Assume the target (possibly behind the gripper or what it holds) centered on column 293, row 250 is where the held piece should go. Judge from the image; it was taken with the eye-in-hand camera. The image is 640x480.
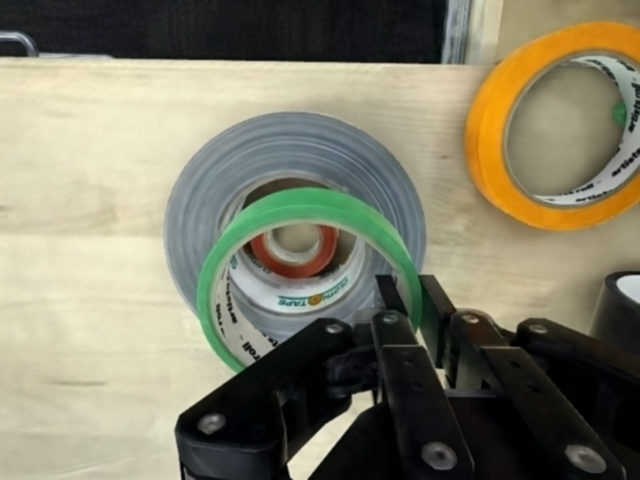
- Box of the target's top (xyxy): [163, 112, 425, 361]
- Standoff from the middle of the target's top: 29.1 mm
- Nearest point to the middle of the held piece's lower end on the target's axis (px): (287, 272)
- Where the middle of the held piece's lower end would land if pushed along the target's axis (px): (314, 258)

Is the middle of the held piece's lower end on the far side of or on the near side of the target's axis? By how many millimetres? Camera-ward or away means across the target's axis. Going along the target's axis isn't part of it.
2.4 mm to the far side

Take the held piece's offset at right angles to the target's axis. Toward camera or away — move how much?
2.4 mm toward the camera.
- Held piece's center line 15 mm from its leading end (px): (309, 298)
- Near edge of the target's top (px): (320, 113)
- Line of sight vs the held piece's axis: 29°
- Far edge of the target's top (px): (272, 360)
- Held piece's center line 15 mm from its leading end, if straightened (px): (309, 296)
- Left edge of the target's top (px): (162, 224)
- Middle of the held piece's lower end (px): (311, 281)

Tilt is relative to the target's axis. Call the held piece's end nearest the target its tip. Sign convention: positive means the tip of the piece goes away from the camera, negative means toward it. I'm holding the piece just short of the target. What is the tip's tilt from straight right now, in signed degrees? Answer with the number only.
-4
